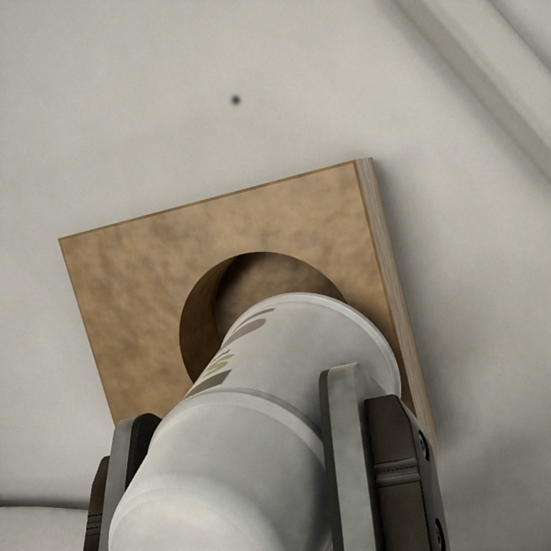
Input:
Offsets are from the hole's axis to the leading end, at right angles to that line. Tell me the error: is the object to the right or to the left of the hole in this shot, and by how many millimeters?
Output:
To the right, 14 millimeters
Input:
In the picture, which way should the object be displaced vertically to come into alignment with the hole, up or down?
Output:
Up
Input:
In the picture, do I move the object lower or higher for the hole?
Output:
Move it higher in the picture.
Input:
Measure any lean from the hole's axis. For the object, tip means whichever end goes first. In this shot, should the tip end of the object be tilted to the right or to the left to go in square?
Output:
It should be tilted to the left.
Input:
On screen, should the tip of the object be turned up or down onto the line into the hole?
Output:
down
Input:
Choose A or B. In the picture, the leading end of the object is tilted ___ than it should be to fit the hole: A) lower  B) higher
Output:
B
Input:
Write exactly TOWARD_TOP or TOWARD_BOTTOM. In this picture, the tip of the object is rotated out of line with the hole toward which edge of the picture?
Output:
TOWARD_TOP
